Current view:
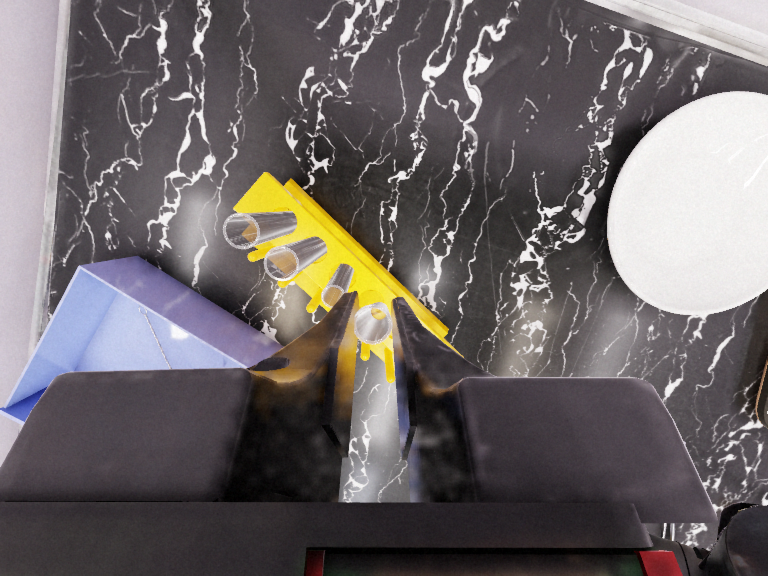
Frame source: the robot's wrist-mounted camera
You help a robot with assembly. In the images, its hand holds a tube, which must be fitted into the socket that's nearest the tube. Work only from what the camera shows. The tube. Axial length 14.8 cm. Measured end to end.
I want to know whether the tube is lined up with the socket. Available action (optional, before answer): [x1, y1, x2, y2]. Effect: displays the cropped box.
[320, 270, 420, 370]
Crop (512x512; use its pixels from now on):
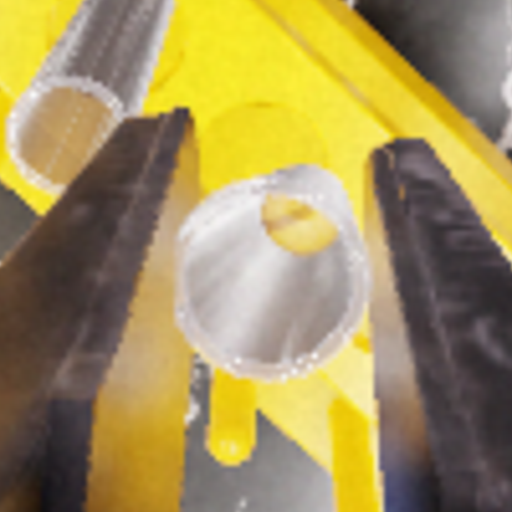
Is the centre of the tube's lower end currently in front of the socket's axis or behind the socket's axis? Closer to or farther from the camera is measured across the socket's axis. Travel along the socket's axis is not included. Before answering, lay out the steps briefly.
Leading end at x=303, y=210, socket at x=260, y=167
Gap along the axis ≈ 5.9 mm
Pushed straight in, it lands at x=303, y=200
Its miss has a component of 33.3 px away from the viewer
Scale that way ≈ 5.89 px/mm
Offset = 33.3 / 5.89 = 5.7 mm
Answer: Behind
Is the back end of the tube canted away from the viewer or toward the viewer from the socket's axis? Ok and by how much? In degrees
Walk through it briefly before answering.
If it were straight, the tube would be seen about 16° from end-on
It's seen about 2° from end-on
Its back end leans 16 - 2 = 14° toward the viewer, so its leading end points away from the viewer
Answer: Toward, 14 degrees
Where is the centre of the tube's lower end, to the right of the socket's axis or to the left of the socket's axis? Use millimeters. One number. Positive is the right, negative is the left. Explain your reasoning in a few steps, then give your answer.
Leading end at x=303, y=210, socket at x=260, y=167
Gap along the axis ≈ 5.9 mm
Pushed straight in, it lands at x=303, y=200
Its miss has a component of 42.6 px to the right
Scale that way ≈ 6.11 px/mm
Offset = 42.6 / 6.11 = 7.0 mm
Answer: +7.0
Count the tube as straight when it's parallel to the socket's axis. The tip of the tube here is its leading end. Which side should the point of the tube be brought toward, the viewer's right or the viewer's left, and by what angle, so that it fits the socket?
The viewer's left, 2°
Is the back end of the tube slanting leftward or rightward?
It slants leftward.
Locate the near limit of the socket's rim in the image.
x=259, y=101
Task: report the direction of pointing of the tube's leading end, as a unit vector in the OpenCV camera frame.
[0.00, 0.03, 1.00]
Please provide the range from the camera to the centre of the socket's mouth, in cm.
28.4 cm
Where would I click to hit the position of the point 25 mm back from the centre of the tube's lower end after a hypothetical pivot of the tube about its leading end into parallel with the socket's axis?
x=306, y=258
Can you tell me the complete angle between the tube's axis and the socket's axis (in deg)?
14 degrees
